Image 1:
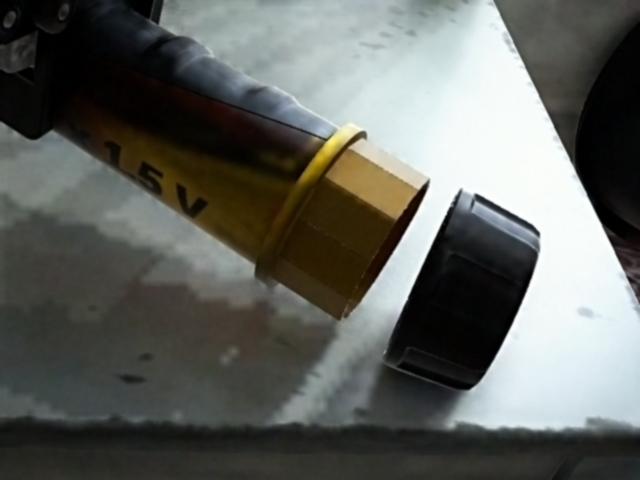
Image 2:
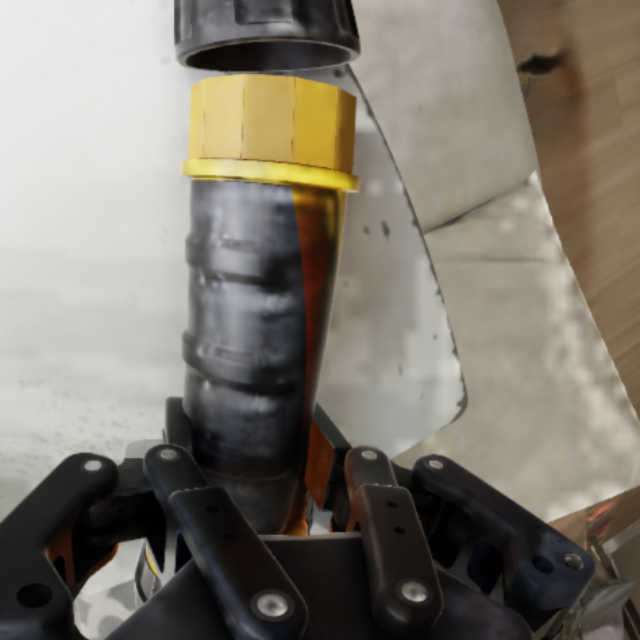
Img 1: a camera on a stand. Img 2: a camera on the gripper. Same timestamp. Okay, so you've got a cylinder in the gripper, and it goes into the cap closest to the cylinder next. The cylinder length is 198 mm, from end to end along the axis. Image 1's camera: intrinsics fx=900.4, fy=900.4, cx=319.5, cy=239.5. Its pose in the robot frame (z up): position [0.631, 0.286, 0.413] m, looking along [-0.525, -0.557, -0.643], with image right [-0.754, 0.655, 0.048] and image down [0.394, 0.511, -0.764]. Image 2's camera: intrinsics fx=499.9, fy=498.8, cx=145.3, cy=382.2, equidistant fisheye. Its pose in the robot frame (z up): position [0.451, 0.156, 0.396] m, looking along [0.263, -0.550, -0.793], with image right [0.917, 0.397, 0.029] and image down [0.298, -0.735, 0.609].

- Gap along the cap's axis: 10.9 mm
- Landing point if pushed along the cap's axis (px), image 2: (270, 56)
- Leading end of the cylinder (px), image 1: (386, 252)
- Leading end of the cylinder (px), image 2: (274, 93)

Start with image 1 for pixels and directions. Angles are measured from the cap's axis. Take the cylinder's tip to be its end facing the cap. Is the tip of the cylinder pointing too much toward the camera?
Yes

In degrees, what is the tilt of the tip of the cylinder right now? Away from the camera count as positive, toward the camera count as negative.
-3°
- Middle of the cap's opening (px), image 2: (268, 58)
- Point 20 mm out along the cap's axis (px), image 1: (353, 243)

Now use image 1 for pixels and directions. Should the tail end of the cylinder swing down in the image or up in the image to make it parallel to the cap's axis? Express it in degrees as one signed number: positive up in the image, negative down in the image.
-7

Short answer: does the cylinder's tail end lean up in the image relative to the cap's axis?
Yes
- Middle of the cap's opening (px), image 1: (420, 273)

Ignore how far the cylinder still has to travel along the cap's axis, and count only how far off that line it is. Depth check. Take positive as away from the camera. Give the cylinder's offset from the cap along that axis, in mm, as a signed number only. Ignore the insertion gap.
-1.5

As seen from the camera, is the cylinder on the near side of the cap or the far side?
near
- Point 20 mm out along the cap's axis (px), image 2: (274, 124)

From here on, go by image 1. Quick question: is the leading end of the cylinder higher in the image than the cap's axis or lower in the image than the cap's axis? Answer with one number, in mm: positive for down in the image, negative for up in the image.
-1.5
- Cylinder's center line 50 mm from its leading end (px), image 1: (233, 158)
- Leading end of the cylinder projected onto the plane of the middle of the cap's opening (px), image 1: (422, 268)
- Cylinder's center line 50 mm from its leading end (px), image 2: (263, 264)

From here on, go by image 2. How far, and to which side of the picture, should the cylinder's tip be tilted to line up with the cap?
6° to the left

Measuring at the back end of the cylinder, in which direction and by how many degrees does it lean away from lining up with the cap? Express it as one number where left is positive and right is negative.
+6°
